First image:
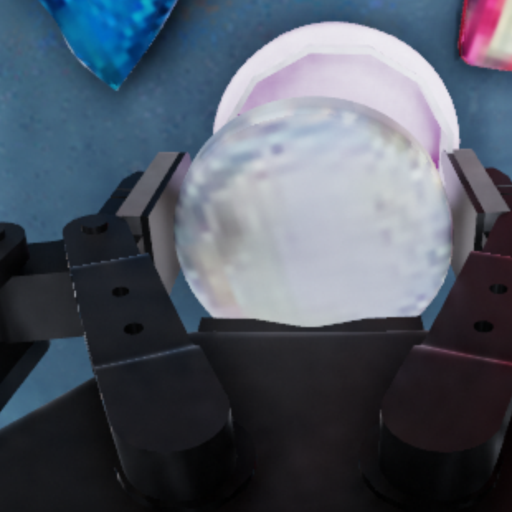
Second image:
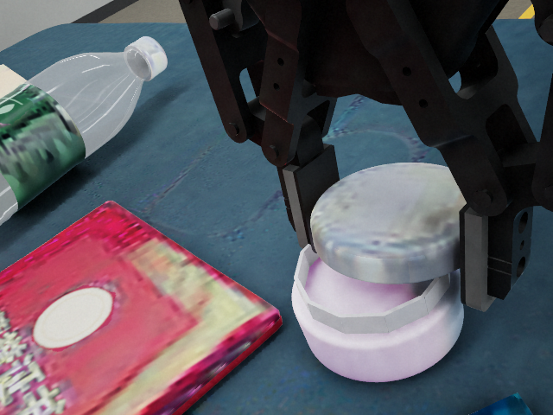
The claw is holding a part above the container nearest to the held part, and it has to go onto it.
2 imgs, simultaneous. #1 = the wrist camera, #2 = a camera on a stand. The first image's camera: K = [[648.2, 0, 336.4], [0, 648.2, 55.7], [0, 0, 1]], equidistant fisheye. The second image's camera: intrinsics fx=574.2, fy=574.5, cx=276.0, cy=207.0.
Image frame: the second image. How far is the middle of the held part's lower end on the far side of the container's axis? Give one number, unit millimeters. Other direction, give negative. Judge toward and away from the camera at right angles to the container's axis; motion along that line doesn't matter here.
6.1
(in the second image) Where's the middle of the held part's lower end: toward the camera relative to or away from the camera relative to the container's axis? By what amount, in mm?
away, 6.1 mm
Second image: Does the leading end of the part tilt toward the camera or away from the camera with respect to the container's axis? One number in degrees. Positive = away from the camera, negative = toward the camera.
-4
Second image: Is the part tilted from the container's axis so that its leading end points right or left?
left
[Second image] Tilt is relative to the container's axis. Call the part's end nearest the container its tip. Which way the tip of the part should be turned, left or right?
It should be turned to the right.
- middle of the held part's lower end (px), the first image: [313, 225]
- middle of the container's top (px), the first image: [337, 163]
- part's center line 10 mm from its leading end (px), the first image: [313, 247]
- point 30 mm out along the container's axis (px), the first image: [344, 207]
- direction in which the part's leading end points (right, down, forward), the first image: [-0.03, -0.22, 0.97]
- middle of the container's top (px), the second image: [368, 259]
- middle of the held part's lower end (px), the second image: [398, 228]
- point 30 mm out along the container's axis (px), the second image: [350, 191]
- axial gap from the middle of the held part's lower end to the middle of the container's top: 5.5 mm
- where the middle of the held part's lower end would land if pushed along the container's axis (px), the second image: [401, 240]
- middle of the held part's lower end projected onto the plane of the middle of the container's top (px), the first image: [313, 216]
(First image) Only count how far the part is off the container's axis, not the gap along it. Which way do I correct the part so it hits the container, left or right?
right
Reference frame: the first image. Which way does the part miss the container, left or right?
left
